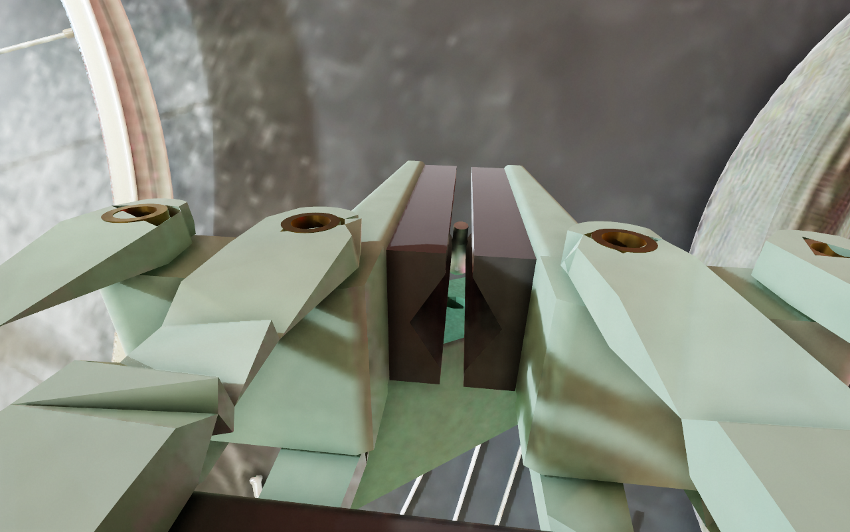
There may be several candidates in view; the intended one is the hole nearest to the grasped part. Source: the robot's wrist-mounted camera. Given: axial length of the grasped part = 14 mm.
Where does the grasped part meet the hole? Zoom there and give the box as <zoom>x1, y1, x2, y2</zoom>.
<zoom>360, 180, 510, 330</zoom>
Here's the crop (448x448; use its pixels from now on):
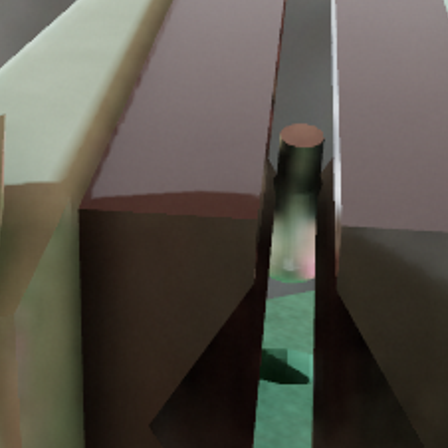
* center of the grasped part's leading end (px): (290, 266)
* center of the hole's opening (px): (284, 366)
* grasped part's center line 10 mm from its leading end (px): (298, 171)
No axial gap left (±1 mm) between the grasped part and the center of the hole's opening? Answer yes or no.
no
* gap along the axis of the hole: 9.4 mm
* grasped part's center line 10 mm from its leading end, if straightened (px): (300, 154)
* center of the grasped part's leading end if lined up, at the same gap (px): (293, 266)
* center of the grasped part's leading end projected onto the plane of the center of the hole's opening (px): (281, 365)
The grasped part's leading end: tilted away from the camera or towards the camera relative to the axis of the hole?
away
